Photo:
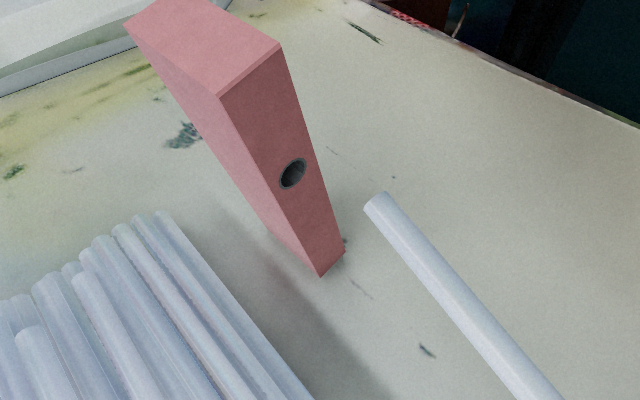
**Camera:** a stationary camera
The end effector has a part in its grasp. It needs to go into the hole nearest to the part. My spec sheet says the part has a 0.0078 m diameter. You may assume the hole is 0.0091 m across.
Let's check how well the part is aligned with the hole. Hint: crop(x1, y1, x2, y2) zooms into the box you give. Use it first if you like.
crop(240, 90, 470, 320)
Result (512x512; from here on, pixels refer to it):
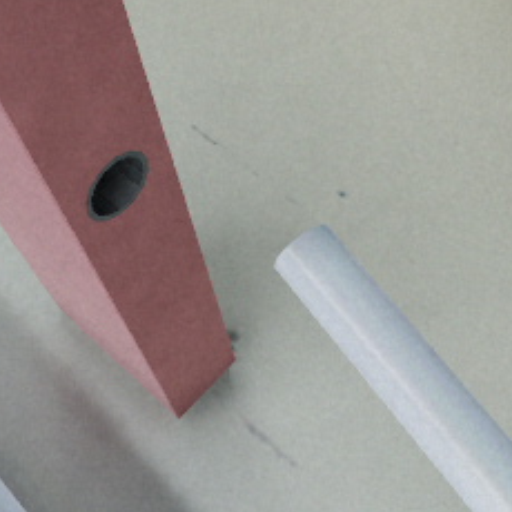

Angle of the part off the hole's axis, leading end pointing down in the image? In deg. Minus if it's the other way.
-13

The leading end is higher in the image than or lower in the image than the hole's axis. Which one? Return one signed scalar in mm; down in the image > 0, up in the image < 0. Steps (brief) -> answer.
Leading end at (299, 245), hole at (117, 186)
Gap along the axis ≈ 24.7 mm
Pushed straight in, it lands at (152, 136)
Its miss has a component of 60.3 px up in the image
Scale that way ≈ 7.81 px/mm
Offset = 60.3 / 7.81 = 7.7 mm
So: -7.7

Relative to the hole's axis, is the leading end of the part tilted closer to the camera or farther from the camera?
closer
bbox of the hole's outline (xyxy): [91, 156, 143, 215]
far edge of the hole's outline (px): (132, 196)
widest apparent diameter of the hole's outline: 69 px
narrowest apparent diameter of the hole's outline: 37 px
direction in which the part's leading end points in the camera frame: [-0.58, -0.75, 0.32]
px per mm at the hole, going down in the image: 7.8
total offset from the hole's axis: 7.7 mm
